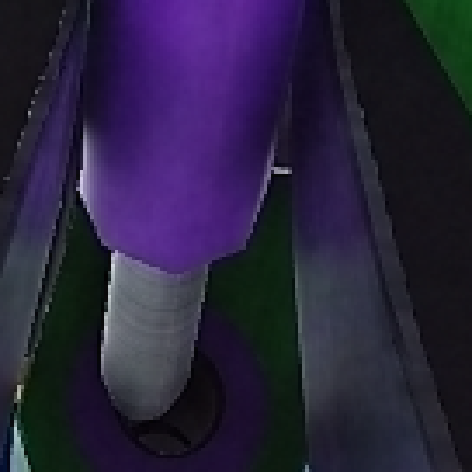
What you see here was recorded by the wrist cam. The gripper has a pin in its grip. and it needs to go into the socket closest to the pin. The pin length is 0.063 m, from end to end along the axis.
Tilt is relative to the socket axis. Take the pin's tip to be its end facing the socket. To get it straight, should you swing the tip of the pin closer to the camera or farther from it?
farther
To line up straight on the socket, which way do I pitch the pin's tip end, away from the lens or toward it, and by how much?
Away from the lens, 4°
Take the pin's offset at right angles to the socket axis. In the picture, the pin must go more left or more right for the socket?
More right
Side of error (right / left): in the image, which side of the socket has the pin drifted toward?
Left
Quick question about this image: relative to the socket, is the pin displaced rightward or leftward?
It's displaced leftward.
